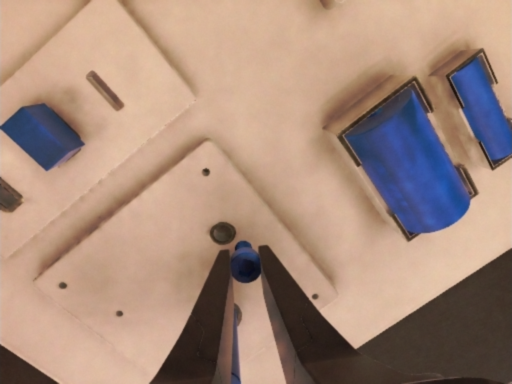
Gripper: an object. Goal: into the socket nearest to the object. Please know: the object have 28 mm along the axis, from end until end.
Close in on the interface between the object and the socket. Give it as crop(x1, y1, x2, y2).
crop(200, 200, 300, 300)
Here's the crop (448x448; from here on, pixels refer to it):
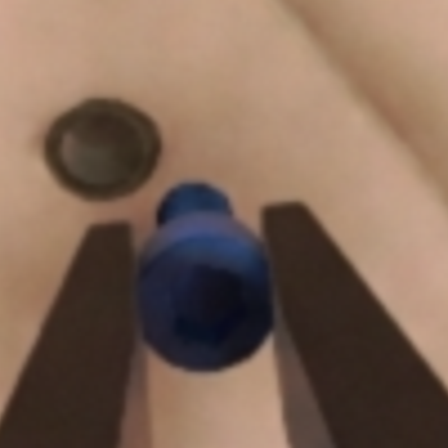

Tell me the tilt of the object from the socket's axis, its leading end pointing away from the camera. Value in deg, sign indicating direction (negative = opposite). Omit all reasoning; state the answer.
14

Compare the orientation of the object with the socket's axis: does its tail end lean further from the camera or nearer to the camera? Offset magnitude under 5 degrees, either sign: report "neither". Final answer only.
Nearer

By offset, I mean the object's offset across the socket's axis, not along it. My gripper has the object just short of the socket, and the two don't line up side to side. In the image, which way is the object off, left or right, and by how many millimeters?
Right, 9.3 mm

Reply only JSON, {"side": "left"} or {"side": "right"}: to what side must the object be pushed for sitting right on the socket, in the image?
{"side": "left"}

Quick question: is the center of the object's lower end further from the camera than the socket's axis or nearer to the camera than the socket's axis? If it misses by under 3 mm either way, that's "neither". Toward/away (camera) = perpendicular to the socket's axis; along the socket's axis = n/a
Further

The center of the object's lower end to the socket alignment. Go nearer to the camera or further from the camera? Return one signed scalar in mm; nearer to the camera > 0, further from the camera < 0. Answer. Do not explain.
7.1
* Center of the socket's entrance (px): (102, 151)
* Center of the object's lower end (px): (194, 217)
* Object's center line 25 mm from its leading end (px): (206, 292)
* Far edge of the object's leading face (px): (197, 254)
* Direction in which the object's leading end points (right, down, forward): [-0.08, -0.10, 0.99]
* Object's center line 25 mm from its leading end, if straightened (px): (212, 353)
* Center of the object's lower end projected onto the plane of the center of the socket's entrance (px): (192, 201)
